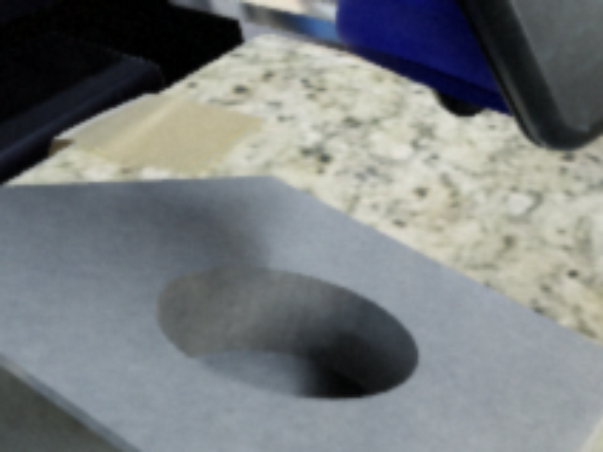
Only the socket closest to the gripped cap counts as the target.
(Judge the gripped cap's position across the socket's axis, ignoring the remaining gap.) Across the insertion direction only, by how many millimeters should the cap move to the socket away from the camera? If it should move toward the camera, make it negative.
-11 mm
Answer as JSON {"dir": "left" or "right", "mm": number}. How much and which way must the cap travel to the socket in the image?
{"dir": "left", "mm": 11}
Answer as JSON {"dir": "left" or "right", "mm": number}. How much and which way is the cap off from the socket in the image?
{"dir": "right", "mm": 11}
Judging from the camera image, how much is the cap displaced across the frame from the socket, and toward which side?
11 mm toward the right
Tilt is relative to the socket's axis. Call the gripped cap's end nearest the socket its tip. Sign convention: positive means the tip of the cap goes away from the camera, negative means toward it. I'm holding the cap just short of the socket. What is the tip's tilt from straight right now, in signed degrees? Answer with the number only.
-9
